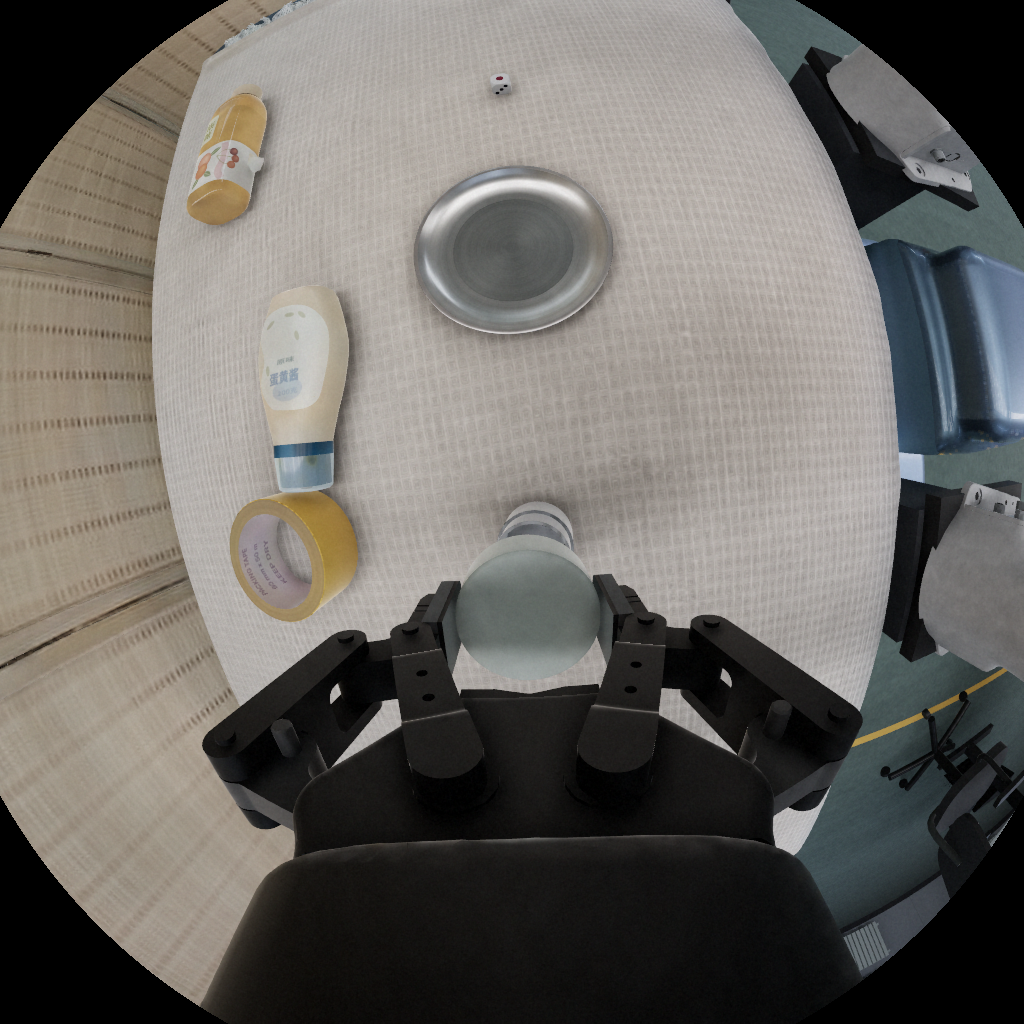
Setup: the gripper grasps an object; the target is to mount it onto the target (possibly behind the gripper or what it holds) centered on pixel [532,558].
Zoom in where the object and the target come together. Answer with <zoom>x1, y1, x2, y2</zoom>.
<zoom>400, 440, 630, 670</zoom>
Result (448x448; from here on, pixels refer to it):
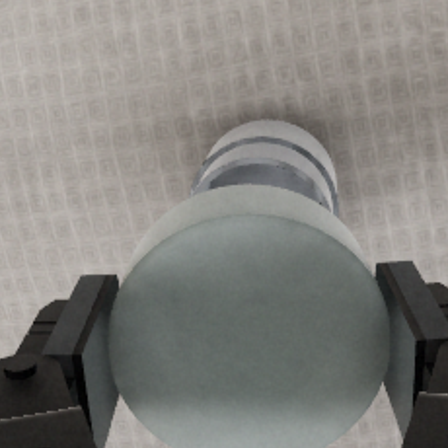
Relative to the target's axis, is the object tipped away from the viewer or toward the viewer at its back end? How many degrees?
toward, 2°
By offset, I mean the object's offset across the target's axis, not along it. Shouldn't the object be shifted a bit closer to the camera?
No
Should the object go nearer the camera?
No
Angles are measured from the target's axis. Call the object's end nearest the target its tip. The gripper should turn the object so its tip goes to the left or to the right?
So the tip goes to the right.
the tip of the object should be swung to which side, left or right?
right
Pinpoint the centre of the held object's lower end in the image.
[248, 305]
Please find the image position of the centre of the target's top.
[258, 230]
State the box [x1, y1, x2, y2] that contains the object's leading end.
[123, 184, 372, 412]
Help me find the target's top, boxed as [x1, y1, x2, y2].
[184, 158, 332, 298]
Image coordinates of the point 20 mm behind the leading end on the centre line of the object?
[249, 347]
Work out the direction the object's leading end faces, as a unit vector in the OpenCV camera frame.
[0.03, -0.19, 0.98]
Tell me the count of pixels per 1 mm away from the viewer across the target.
3.2
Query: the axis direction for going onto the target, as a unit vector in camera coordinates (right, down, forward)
[0.12, -0.20, 0.97]
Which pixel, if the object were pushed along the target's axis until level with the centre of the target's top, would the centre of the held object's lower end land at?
[269, 203]
